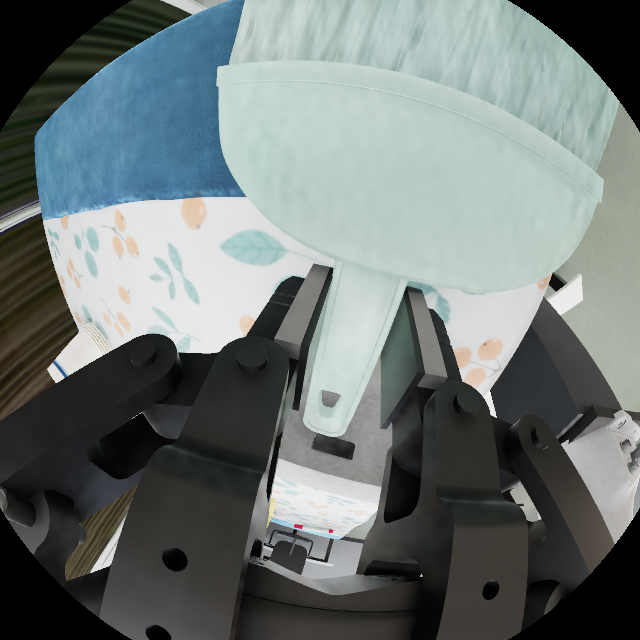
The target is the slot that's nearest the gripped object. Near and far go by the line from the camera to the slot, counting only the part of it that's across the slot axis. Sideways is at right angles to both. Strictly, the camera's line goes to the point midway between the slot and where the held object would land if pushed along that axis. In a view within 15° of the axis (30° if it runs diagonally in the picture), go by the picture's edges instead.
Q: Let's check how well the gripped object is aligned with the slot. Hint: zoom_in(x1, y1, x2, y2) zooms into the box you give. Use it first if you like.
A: zoom_in(220, 300, 420, 500)
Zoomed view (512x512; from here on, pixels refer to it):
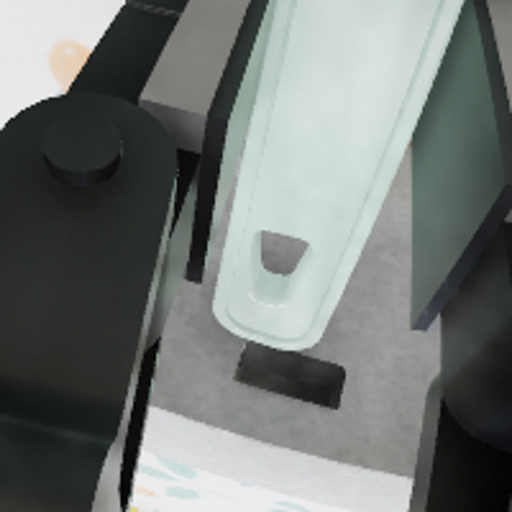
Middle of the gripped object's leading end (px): (263, 326)
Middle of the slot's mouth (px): (291, 374)
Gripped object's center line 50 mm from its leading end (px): (345, 105)
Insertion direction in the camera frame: [-0.17, 0.79, 0.59]
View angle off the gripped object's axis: 35 deg
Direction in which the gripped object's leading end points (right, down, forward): [-0.20, 0.82, 0.53]
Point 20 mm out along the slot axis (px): (316, 325)
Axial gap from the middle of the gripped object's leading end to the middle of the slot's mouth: 15 mm
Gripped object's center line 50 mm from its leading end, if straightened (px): (337, 120)
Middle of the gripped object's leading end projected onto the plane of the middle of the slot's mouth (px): (249, 363)
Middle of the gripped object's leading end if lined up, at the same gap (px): (309, 338)
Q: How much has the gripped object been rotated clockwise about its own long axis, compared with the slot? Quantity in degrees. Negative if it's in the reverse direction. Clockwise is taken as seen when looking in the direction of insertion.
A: 0
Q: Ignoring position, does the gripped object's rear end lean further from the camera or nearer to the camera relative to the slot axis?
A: Further
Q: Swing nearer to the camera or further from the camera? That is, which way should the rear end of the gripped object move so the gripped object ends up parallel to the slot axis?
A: Nearer
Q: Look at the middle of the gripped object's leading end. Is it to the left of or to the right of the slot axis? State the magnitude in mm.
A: Left, 8 mm
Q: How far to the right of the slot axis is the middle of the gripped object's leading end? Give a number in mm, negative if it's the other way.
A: -8
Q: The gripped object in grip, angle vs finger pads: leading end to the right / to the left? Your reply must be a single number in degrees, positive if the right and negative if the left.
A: -2
